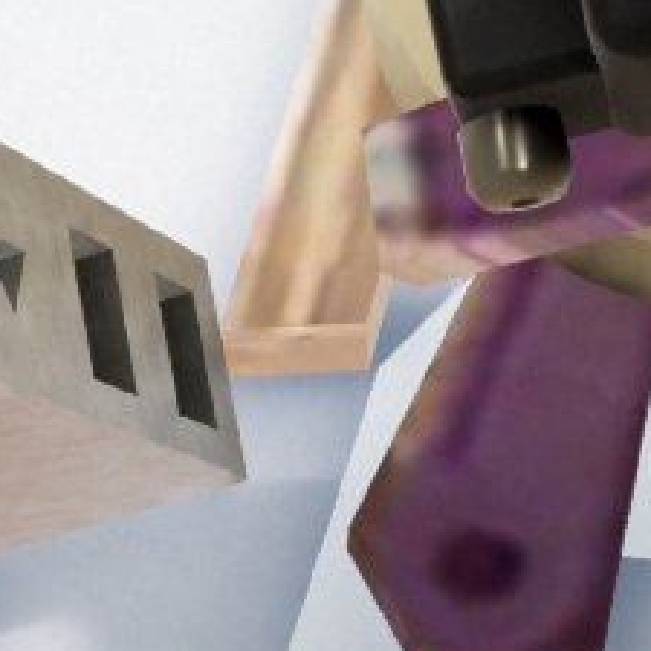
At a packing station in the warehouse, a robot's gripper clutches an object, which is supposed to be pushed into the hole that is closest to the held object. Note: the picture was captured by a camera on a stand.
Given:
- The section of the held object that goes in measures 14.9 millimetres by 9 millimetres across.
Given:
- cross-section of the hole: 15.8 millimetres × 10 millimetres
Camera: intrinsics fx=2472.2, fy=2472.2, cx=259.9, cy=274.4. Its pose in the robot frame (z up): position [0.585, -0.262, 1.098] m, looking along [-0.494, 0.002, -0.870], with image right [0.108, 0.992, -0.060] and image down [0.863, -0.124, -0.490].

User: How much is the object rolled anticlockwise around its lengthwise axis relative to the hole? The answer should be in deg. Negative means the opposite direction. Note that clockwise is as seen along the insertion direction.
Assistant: 3
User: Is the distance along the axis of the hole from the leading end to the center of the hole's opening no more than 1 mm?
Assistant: no
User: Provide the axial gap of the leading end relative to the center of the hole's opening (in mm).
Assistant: 31 mm
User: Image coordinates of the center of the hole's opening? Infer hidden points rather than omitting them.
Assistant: (103, 311)
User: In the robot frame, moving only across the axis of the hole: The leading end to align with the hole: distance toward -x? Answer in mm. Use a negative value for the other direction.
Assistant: 0
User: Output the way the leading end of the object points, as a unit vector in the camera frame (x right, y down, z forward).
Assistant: [-0.88, 0.27, 0.38]
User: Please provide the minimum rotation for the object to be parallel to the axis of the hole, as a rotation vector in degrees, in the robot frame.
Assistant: [-3, -1, 2]
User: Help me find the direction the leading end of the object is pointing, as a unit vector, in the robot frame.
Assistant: [-0.05, -0.91, -0.41]
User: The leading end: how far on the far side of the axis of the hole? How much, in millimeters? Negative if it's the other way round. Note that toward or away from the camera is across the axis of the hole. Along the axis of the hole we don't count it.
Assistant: -2
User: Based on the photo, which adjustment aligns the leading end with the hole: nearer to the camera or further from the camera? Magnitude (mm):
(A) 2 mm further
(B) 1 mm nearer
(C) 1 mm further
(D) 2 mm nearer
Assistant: A
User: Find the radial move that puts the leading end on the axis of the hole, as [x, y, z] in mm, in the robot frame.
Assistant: [-0.1, 0.8, -2.0]
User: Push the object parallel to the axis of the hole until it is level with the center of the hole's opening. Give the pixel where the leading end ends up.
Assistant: (92, 303)
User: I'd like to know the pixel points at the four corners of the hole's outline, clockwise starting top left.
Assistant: (67, 224), (112, 248), (138, 397), (93, 378)
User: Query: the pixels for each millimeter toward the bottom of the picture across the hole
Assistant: 10.2
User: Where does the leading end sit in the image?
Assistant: (386, 210)
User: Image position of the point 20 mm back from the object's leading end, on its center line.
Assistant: (586, 147)
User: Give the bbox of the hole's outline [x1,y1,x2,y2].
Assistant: [67, 224, 138, 397]
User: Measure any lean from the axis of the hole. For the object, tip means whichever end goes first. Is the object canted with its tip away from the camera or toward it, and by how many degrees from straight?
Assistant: Tip away from the camera, 4°
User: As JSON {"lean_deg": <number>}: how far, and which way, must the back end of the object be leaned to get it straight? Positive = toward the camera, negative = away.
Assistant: {"lean_deg": -4}
